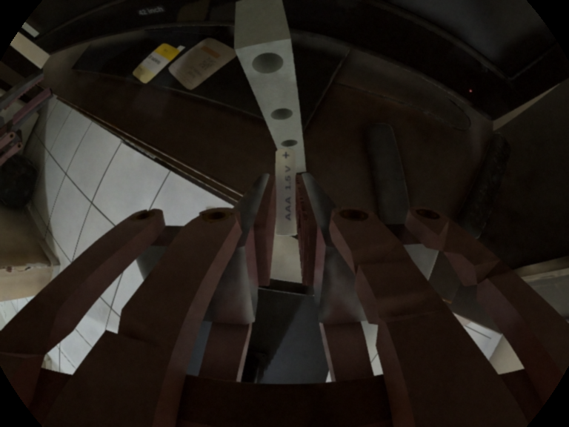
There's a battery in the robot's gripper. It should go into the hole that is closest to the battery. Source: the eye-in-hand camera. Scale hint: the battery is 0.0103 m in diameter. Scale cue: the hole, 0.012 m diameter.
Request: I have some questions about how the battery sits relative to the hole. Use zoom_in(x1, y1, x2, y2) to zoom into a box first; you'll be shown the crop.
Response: zoom_in(210, 60, 370, 220)
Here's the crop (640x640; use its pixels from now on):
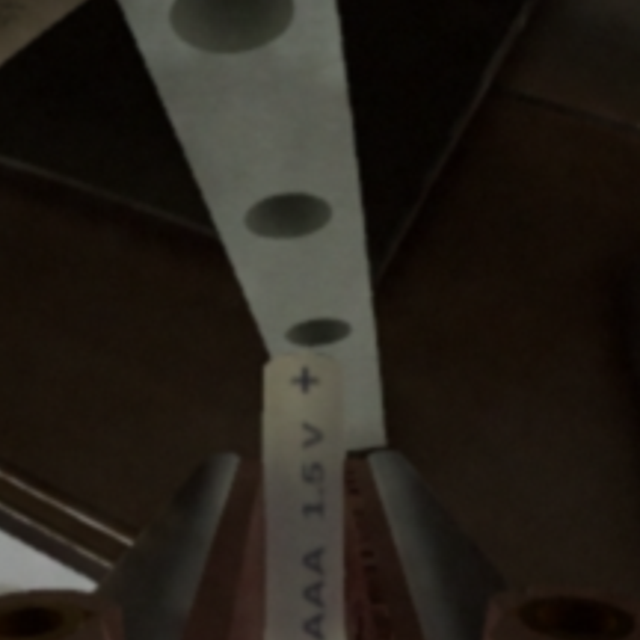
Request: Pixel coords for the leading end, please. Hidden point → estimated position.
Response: (303, 358)
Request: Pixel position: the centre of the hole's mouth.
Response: (288, 216)
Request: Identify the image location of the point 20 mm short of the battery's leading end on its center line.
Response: (304, 505)
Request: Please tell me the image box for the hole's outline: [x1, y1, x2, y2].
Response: [243, 193, 332, 238]
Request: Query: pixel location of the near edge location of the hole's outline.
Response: (285, 193)
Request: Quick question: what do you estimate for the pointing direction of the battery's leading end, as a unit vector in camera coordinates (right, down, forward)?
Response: [0.00, -0.99, 0.13]
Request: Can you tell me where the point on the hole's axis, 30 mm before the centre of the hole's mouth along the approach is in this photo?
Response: (313, 420)
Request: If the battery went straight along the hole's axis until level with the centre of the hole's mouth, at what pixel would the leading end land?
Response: (287, 226)
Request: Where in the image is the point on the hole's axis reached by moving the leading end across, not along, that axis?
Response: (304, 350)
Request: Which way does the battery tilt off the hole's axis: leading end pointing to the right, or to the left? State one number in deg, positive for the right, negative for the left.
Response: 6
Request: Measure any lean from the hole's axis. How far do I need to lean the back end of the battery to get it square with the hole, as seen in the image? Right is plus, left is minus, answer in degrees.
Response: 6°
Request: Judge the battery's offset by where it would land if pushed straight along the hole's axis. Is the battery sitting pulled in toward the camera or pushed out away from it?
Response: Pushed out away from the camera, 2.5 mm.
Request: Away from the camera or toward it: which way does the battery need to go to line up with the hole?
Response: toward
